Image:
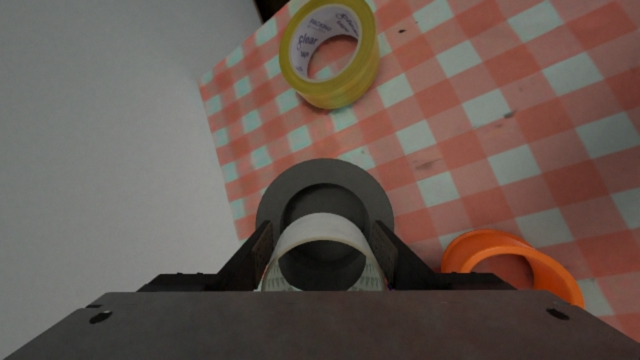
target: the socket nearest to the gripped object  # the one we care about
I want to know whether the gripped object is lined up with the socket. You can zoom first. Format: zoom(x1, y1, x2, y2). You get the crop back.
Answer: zoom(200, 120, 430, 350)
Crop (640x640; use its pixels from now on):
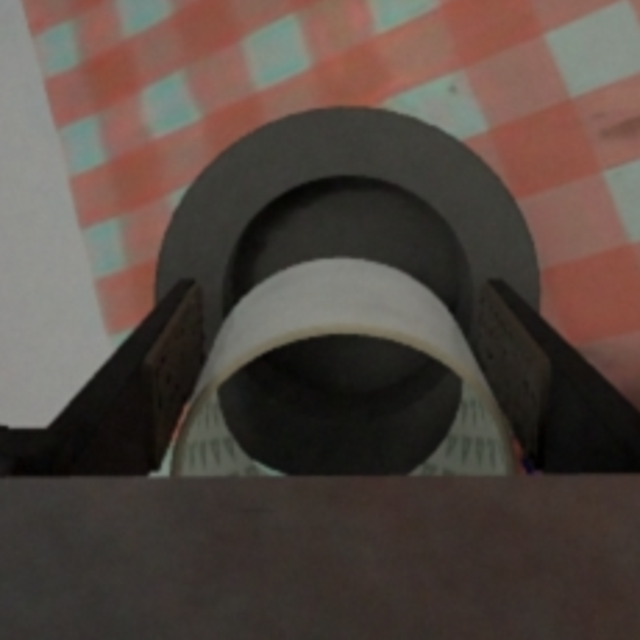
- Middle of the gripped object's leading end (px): (340, 383)
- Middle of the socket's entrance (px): (347, 300)
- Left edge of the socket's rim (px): (221, 308)
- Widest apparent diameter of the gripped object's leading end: 262 px
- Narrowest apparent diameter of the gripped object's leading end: 241 px
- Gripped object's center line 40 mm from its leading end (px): (343, 474)
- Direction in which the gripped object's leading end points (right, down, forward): [-0.01, -0.17, 0.99]
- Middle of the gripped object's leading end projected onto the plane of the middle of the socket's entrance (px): (339, 361)
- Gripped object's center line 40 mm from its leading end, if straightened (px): (342, 460)
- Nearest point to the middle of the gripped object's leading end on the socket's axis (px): (349, 318)

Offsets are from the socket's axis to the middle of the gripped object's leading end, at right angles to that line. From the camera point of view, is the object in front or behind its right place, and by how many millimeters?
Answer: Behind, 20.4 mm

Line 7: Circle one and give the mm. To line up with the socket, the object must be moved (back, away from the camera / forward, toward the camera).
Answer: Forward, toward the camera, 20.4 mm

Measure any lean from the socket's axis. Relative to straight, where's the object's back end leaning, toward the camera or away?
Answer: It's leaning away from the camera.
